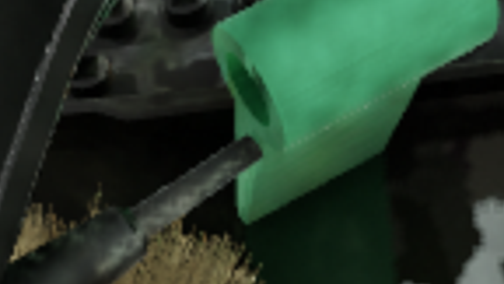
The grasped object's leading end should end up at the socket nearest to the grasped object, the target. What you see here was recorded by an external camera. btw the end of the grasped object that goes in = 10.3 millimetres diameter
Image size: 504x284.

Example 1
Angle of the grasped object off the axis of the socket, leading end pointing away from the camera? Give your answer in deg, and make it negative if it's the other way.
1

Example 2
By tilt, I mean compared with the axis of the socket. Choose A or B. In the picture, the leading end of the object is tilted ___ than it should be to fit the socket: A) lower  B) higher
B

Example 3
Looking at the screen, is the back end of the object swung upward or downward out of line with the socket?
downward

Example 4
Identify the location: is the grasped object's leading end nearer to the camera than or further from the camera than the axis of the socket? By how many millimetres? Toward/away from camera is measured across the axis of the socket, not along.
Can't tell exactly from this view: probably between 10 mm nearer and 0 mm. I'd look again from closer, or from another side.

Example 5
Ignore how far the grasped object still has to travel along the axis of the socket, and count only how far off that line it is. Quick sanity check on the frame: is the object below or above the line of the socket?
Below

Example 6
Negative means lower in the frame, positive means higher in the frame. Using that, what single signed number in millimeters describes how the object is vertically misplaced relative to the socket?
-8 mm

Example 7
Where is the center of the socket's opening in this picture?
(247, 89)

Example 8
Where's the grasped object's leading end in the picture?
(254, 145)

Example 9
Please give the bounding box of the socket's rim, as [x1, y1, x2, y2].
[225, 51, 269, 127]

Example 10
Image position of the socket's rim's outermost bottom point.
(268, 127)

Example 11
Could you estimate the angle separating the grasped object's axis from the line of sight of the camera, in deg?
77 degrees

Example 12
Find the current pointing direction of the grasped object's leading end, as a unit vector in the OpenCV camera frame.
[0.83, -0.56, 0.02]

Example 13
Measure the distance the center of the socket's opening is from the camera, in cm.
14.3 cm

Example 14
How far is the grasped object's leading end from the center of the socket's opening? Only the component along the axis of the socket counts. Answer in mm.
4 mm

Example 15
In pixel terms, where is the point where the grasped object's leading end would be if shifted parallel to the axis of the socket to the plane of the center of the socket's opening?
(276, 133)

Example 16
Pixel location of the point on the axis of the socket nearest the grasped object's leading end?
(226, 101)

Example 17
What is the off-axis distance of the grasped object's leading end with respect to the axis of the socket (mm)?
9 mm
